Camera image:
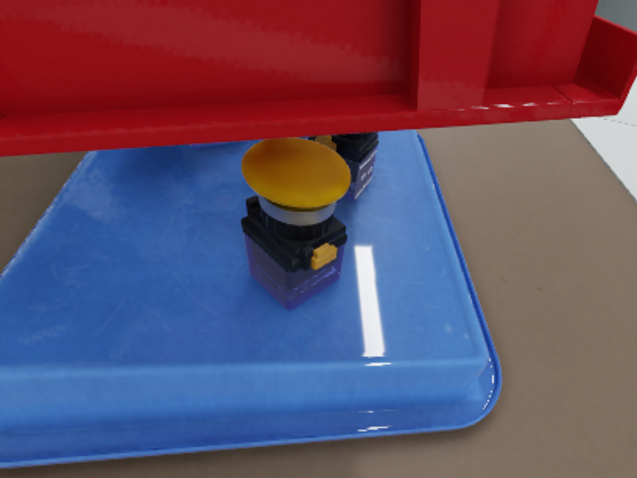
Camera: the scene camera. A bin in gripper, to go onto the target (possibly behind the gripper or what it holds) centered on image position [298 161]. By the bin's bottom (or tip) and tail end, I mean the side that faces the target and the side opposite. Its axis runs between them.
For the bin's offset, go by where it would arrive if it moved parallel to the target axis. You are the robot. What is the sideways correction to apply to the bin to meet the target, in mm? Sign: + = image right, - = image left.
+3.3 mm

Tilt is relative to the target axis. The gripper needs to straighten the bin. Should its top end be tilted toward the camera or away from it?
toward

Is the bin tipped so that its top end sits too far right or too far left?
left
